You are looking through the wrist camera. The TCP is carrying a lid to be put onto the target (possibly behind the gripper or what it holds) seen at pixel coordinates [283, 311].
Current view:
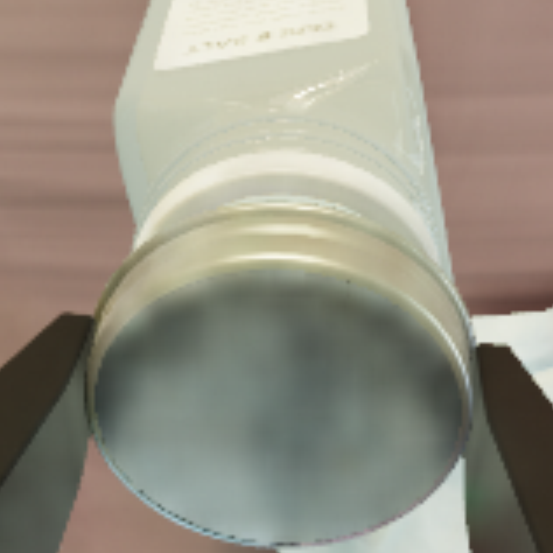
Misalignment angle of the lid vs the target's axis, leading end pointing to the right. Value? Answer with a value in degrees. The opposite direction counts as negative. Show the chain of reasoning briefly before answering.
Leading end at (282,360)
10 mm back along its center line: (278,415)
If it were straight, that would be at (280,414)
The difference has a component of 2.4 px to the left
At about 9.15 px/mm, that's 2.4 / 9.15 = 0.3 mm
Its rear end leans asin(0.3 / 10) = 2° that way, so its leading end points to the right
So: 2
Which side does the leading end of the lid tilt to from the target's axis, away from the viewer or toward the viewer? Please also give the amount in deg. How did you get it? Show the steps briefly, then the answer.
Leading end at (282,360)
10 mm back along its center line: (278,415)
If it were straight, that would be at (280,414)
The difference has a component of 1.2 px away from the viewer
At about 6.93 px/mm, that's 1.2 / 6.93 = 0.2 mm
Its rear end leans asin(0.2 / 10) = 1° that way, so its leading end points toward the viewer
So: 1° toward
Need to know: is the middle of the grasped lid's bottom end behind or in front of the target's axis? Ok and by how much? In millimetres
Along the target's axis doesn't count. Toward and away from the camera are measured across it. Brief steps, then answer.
Leading end at (282,360), target at (283,311)
Gap along the axis ≈ 10.0 mm
Pushed straight on, it lands at (284,312)
Its miss has a component of 0.3 px away from the viewer
Scale that way ≈ 6.63 px/mm
Offset = 0.3 / 6.63 = 0.0 mm
So: 0.0 mm
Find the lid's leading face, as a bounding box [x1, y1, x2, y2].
[91, 196, 475, 497]
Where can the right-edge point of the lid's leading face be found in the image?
(475,367)
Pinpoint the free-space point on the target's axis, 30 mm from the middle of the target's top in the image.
(276,473)
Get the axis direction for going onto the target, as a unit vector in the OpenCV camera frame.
[0.01, -0.32, 0.95]
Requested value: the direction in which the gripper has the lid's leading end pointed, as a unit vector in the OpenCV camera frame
[0.04, -0.33, 0.94]
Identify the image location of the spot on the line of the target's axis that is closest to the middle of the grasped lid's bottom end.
(281,360)
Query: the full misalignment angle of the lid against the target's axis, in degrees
2
